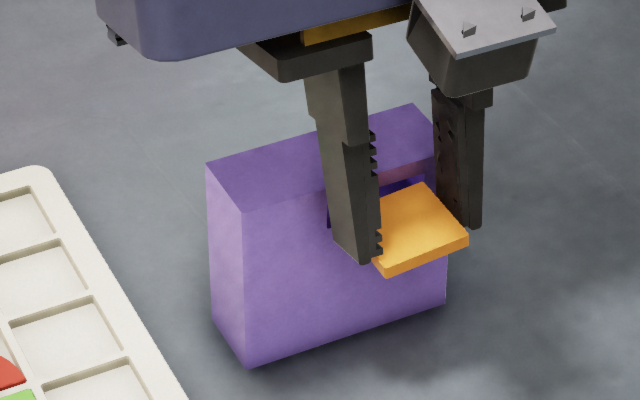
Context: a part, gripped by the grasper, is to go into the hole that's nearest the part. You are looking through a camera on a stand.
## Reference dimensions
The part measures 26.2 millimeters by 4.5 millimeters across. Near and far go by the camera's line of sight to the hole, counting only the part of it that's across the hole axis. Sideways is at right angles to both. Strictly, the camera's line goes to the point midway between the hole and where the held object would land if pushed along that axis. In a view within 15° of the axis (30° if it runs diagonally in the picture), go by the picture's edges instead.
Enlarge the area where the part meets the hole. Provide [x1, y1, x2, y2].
[280, 140, 450, 310]
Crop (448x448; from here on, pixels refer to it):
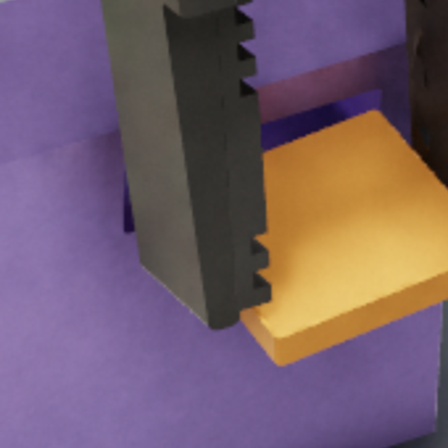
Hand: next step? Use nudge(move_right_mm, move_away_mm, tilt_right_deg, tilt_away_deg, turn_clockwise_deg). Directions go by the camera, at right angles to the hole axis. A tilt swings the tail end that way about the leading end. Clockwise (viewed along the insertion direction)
nudge(-1.2, 1.3, 0, -1, 5)
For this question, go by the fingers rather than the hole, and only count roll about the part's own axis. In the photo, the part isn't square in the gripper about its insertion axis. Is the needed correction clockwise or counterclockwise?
Clockwise
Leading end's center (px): [270, 164]
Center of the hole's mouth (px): [252, 160]
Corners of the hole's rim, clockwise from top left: [123, 166], [381, 87], [378, 155], [123, 235]
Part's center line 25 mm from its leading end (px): [384, 301]
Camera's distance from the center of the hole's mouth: 52.3 cm
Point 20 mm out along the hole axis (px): [341, 267]
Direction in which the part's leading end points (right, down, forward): [-0.45, -0.57, 0.69]
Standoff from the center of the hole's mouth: 3 mm
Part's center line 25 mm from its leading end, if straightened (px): [383, 299]
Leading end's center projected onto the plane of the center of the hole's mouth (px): [255, 147]
